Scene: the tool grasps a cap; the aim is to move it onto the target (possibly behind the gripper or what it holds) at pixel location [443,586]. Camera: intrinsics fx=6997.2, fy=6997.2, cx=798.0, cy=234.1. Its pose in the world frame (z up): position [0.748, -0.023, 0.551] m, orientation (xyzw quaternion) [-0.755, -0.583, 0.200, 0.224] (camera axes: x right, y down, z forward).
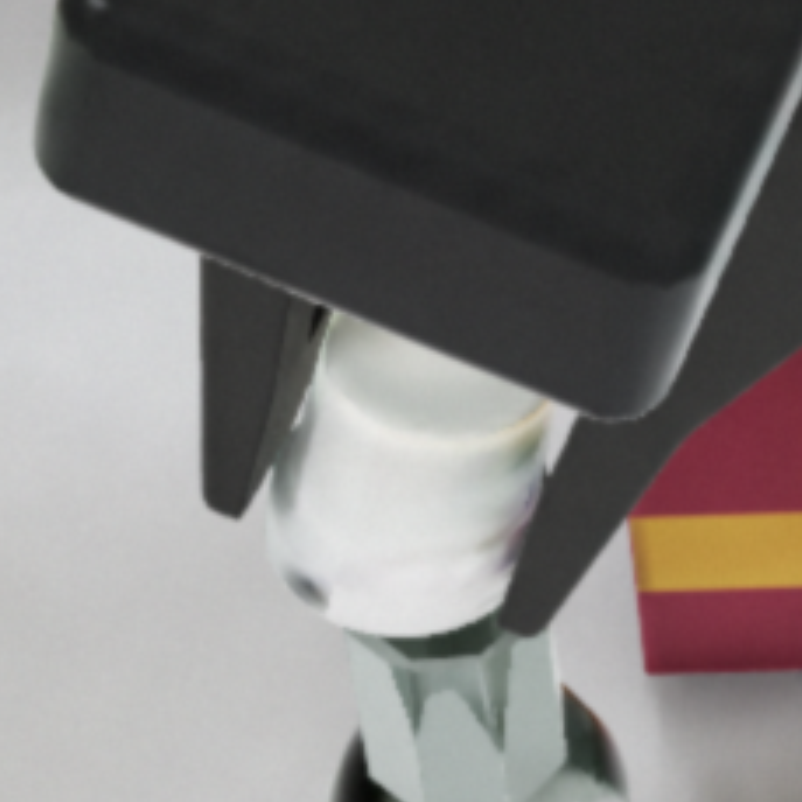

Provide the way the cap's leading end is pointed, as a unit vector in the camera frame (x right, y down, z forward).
[-0.17, 0.51, 0.84]
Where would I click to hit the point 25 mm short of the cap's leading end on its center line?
[439, 375]
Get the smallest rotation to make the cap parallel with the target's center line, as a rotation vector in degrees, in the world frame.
[11, -6, 0]
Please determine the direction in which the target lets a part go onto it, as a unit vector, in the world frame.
[0.00, 0.00, -1.00]
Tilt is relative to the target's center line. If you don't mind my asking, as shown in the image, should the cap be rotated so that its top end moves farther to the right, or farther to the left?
Its top end should move 11.2° farther to the left.
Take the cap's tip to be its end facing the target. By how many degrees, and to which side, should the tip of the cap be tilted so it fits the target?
11.2° to the right
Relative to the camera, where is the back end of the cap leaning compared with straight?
Toward the camera
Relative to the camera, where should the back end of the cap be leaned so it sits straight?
Away from the camera
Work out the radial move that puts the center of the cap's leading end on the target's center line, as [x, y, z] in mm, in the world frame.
[2.5, 2.5, 0.0]
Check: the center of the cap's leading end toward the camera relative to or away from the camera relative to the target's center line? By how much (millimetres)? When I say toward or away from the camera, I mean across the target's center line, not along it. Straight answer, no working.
away, 2 mm
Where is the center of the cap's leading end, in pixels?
[400, 530]
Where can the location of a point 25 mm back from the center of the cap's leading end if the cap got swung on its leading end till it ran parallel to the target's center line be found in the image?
[372, 356]
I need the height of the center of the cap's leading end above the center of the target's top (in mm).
6 mm
